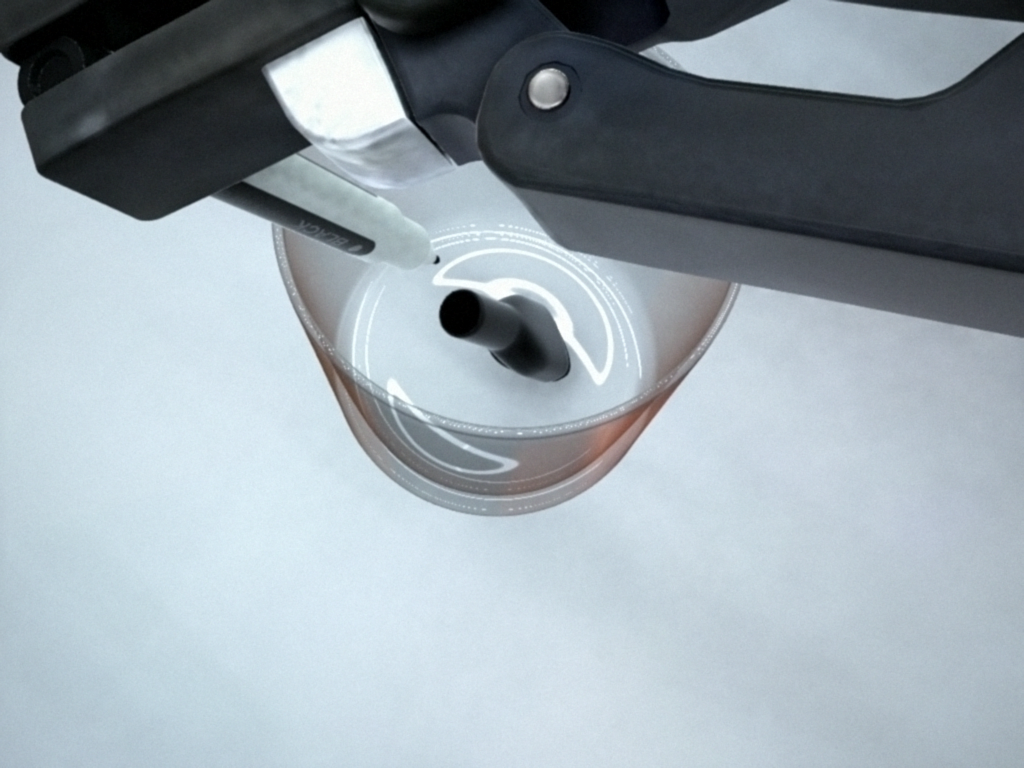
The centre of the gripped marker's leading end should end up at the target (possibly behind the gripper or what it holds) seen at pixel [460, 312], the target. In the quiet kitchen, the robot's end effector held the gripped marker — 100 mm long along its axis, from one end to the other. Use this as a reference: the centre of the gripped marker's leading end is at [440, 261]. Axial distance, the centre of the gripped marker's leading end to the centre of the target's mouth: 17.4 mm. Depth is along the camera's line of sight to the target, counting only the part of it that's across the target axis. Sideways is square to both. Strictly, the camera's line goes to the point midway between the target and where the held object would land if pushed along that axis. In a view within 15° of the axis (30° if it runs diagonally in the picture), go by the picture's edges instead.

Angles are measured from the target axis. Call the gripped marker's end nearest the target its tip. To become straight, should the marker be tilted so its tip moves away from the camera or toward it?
It should be tilted so its tip moves toward the camera.
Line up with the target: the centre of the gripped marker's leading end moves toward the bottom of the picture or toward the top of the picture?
Down
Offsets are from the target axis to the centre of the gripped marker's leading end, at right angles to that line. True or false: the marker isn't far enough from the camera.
True
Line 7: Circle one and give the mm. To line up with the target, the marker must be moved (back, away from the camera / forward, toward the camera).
Back, away from the camera, 1.5 mm
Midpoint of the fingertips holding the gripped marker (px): [71, 116]
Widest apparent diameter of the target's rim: 43 px
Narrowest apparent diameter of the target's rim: 38 px
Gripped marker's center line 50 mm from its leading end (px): [301, 195]
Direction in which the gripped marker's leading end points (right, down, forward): [0.35, 0.09, 0.93]
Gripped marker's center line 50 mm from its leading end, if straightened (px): [282, 194]
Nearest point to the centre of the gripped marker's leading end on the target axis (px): [418, 298]
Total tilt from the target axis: 4 degrees
